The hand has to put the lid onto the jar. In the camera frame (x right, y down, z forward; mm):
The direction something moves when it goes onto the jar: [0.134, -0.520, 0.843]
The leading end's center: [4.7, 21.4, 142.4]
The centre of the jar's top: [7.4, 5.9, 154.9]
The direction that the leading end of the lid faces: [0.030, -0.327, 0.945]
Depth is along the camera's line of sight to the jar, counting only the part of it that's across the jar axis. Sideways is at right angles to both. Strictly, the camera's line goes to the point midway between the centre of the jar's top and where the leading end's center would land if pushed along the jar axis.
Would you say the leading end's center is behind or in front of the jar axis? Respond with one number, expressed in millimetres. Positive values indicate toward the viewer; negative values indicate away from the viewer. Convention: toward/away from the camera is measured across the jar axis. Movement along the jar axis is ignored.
-7
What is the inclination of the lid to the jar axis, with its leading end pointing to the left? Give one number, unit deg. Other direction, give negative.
+4
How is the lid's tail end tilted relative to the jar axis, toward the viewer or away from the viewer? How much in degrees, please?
toward, 13°
